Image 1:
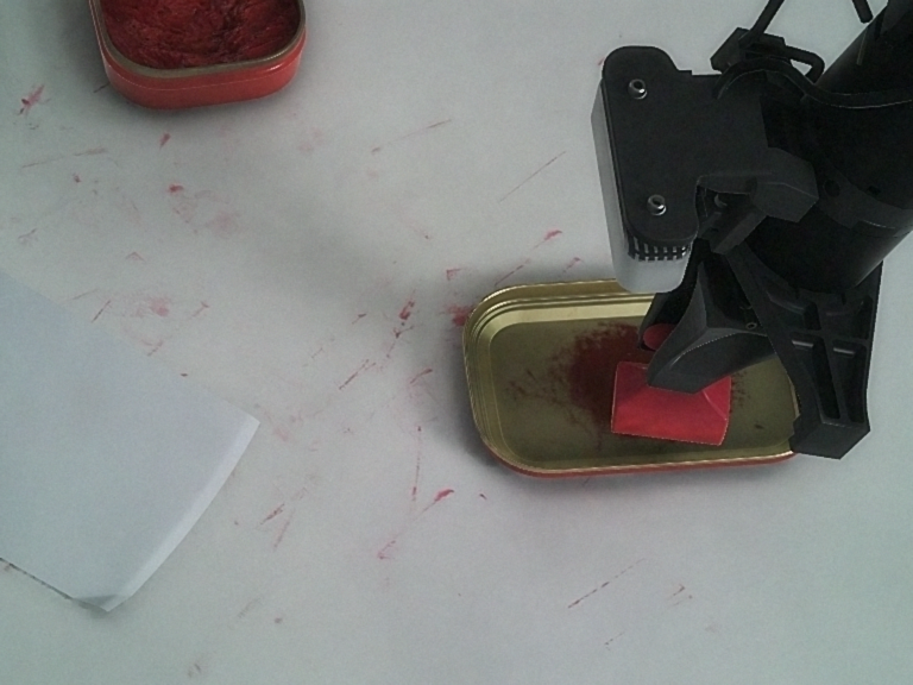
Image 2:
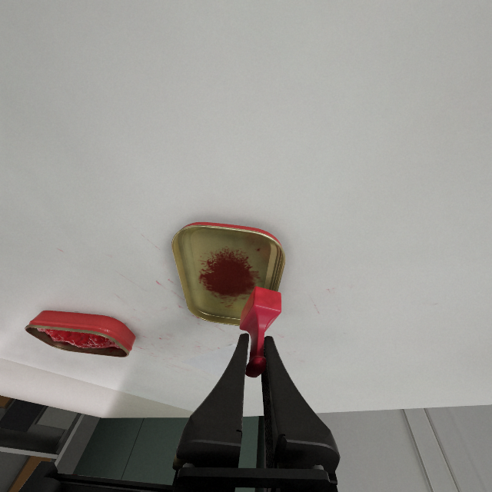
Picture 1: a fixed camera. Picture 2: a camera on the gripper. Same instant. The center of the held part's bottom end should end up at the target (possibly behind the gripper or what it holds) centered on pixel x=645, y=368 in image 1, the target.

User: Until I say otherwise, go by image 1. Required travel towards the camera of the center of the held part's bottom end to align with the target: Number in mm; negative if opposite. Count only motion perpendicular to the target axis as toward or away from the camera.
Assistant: -26.2
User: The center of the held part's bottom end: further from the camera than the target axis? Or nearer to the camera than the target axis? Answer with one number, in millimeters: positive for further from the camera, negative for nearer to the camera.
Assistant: -26.2
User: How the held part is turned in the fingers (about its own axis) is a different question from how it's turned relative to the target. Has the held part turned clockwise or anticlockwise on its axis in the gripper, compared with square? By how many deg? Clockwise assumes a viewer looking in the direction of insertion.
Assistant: 13° clockwise
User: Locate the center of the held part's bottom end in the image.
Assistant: [667, 415]
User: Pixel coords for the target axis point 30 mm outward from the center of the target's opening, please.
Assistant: [654, 322]
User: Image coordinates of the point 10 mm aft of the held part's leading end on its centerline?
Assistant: [671, 400]
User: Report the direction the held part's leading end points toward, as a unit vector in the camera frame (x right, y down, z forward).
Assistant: [-0.07, 0.57, 0.82]
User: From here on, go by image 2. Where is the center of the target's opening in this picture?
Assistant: [228, 289]
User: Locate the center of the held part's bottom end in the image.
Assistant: [260, 302]
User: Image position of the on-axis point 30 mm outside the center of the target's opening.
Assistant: [221, 321]
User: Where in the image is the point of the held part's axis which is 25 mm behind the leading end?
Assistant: [257, 332]
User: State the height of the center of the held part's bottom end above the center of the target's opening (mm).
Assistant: 10.7
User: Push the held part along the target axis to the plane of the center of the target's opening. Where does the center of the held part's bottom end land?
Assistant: [260, 291]
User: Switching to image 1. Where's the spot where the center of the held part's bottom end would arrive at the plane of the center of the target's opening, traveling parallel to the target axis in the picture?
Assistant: [664, 432]
